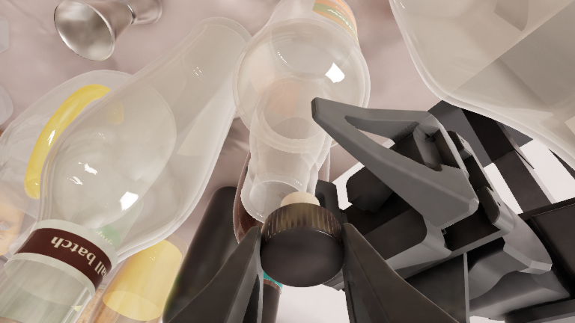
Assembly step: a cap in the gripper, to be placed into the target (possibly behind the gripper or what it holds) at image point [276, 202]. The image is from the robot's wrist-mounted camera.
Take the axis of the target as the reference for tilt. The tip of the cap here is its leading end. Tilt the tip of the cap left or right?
Right
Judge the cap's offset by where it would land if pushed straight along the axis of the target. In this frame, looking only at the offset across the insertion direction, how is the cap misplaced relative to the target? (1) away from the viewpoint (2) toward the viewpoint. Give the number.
2
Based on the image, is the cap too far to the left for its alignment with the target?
No
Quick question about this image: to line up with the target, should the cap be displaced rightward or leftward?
It should be displaced leftward.
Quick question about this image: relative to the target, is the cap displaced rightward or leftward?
It's displaced rightward.
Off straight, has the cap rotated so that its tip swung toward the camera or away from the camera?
Away from the camera
